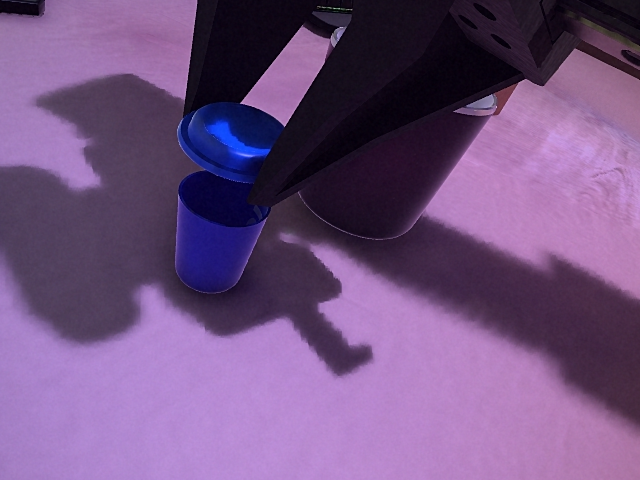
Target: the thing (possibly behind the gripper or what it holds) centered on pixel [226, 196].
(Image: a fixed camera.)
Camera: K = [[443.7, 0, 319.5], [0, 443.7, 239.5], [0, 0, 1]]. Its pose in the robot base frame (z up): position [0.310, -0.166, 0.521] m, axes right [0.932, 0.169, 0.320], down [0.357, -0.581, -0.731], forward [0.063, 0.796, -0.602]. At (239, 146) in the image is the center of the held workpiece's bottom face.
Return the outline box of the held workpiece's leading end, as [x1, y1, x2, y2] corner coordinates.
[176, 112, 297, 185]

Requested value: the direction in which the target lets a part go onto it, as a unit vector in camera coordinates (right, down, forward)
[-0.32, 0.73, 0.60]

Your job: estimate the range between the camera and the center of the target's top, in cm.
15.2 cm

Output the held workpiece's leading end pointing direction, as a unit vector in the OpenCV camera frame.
[-0.31, 0.69, 0.65]

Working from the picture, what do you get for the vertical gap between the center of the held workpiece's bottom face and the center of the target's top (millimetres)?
18 mm

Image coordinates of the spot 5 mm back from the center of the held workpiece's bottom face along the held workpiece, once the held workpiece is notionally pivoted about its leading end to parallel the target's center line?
(243, 132)

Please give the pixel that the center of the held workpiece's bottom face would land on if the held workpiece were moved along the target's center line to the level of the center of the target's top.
(228, 191)

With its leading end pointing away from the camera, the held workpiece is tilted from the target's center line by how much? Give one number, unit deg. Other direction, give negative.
4

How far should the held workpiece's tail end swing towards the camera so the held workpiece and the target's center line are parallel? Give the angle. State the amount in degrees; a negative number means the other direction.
-4

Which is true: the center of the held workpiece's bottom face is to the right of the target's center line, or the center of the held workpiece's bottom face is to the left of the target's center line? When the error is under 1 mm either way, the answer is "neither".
neither

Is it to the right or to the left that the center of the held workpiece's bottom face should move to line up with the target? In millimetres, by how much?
0 mm

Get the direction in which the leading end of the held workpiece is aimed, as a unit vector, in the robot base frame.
[0.00, 0.07, -1.00]

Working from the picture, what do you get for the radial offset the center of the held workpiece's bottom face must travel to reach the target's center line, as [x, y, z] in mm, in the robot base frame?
[0.4, -3.5, 0.0]

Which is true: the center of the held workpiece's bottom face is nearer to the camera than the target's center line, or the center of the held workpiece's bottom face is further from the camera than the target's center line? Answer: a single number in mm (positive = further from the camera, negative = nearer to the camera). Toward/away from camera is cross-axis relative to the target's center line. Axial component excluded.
3

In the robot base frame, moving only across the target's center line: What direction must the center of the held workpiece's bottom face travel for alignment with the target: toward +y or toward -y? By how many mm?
-y, 3 mm

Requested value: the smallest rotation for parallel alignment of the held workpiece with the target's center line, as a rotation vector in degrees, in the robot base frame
[-4, 0, 0]
